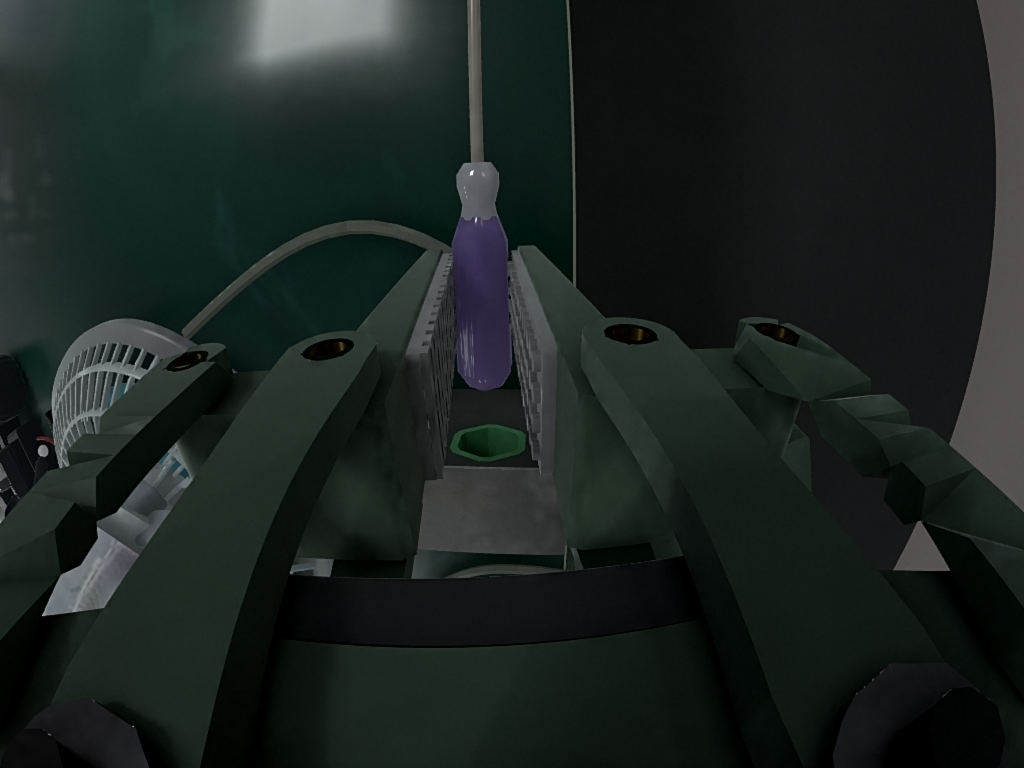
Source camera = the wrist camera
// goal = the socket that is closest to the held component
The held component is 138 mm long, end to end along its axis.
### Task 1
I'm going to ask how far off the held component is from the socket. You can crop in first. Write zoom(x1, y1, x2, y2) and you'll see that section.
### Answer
zoom(280, 170, 740, 630)
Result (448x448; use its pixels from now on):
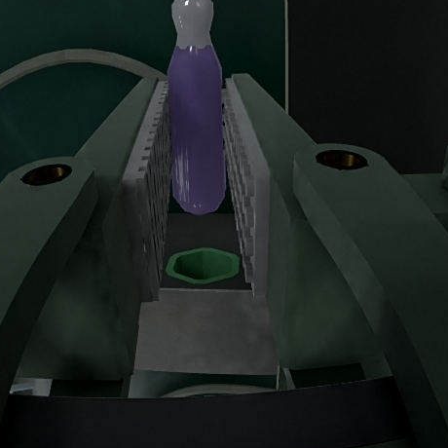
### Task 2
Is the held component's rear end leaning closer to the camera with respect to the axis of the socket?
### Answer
yes
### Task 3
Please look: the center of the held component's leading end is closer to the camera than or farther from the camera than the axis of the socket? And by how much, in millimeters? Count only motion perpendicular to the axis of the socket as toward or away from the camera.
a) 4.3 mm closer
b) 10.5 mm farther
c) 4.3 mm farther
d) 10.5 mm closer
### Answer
d
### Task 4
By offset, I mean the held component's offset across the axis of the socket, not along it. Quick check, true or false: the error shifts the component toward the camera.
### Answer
True
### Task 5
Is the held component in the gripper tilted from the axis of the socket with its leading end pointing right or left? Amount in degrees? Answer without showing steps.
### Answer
right, 1°
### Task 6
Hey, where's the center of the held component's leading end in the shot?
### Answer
(200,206)
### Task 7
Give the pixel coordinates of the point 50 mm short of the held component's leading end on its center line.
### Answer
(193,37)
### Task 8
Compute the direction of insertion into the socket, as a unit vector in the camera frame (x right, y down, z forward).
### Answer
[0.01, 0.93, 0.36]
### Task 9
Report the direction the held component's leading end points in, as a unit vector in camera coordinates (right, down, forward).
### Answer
[0.02, 0.90, 0.43]
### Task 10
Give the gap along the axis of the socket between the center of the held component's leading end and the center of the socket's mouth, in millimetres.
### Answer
25.2 mm
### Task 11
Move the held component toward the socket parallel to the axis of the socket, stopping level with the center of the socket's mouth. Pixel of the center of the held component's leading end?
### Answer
(203,279)
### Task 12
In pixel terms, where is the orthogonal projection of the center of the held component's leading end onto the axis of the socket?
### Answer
(200,195)
